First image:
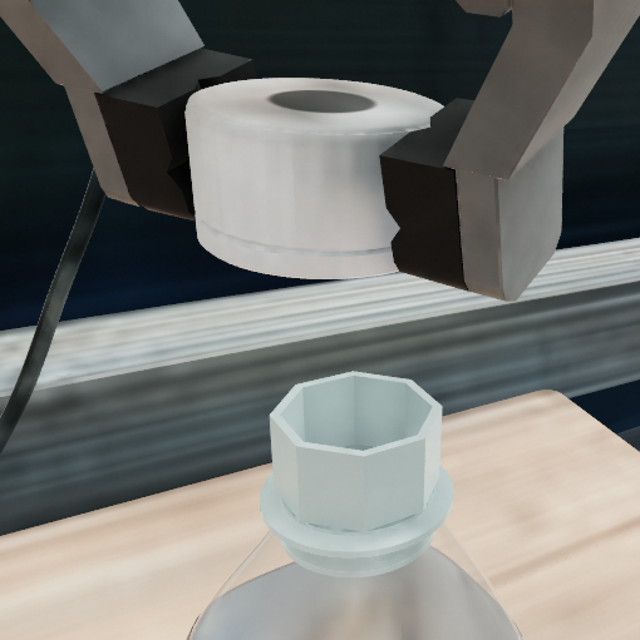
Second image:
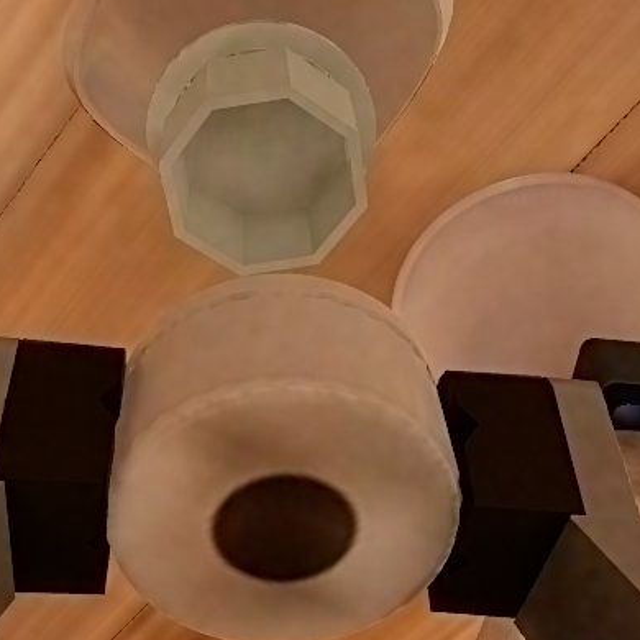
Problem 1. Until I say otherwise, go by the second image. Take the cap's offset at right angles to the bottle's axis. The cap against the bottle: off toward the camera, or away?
away

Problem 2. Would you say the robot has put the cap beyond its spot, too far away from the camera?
Yes
